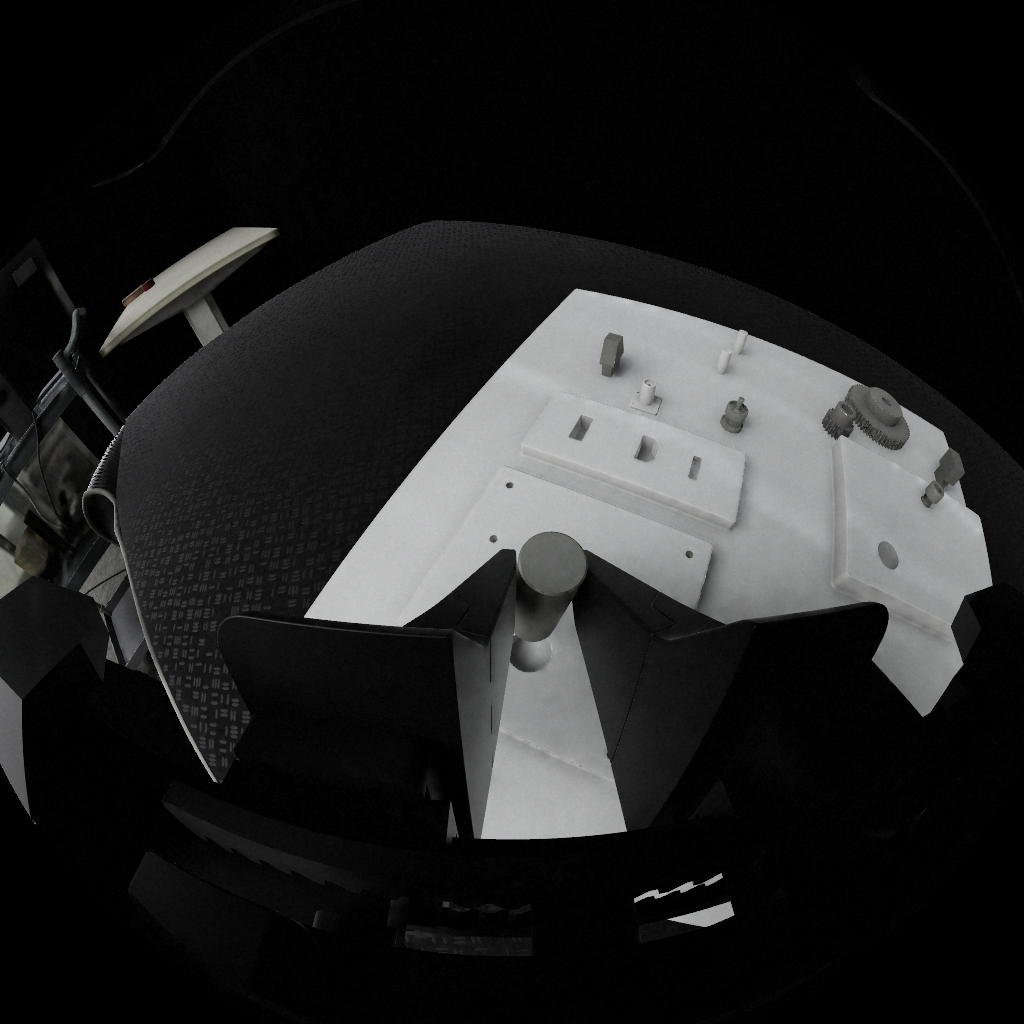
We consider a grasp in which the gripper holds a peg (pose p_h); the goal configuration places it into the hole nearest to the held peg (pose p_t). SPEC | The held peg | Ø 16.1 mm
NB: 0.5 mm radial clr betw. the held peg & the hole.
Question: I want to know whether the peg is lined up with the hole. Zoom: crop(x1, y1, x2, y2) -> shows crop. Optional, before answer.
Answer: crop(400, 550, 610, 760)
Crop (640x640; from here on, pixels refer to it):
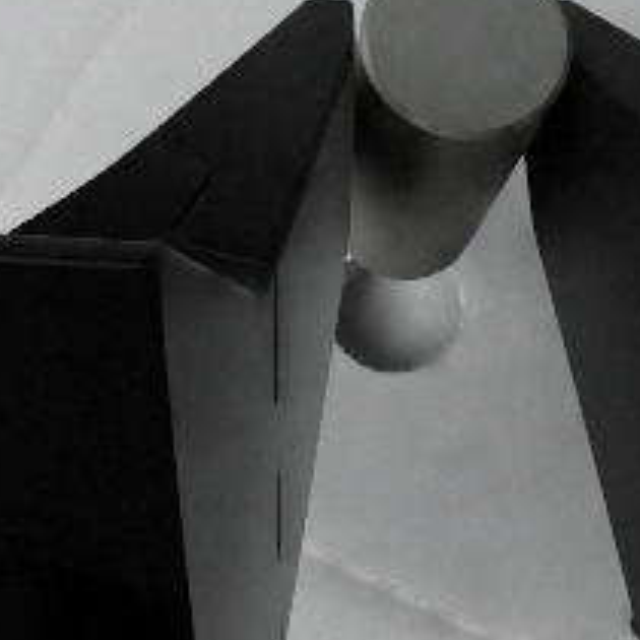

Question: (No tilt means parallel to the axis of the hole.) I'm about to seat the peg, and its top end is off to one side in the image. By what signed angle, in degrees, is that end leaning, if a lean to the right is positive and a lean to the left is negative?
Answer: 8°

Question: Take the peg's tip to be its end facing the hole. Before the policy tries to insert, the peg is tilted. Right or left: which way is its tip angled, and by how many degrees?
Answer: Left, 8 degrees

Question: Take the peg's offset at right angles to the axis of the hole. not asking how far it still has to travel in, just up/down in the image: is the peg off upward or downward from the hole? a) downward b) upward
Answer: b

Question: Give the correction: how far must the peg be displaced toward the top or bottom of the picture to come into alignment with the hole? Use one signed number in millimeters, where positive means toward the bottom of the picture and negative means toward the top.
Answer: +6.0 mm

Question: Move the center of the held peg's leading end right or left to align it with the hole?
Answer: left

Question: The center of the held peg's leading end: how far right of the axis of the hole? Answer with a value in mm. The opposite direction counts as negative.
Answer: 2.1

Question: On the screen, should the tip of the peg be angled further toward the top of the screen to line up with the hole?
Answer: No

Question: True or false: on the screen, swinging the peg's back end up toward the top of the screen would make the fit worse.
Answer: False

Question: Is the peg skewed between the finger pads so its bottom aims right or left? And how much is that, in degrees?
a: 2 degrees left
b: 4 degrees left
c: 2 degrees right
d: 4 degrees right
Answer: a

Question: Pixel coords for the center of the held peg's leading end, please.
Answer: (404, 211)

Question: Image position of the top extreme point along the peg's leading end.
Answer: (403, 144)

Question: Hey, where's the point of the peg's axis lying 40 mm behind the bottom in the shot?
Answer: (451, 82)

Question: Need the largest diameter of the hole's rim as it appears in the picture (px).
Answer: 136 px

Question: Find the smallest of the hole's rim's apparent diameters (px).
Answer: 129 px

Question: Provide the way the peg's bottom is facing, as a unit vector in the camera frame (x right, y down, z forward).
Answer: [-0.05, 0.51, 0.86]

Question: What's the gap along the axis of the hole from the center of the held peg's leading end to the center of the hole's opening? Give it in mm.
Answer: Can't tell exactly when looking along the axis: about 13 to 29 mm. A side view would help.

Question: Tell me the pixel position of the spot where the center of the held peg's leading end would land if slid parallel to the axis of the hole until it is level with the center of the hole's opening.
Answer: (411, 261)

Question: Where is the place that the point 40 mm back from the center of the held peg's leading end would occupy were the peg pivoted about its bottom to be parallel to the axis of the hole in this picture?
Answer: (384, 63)
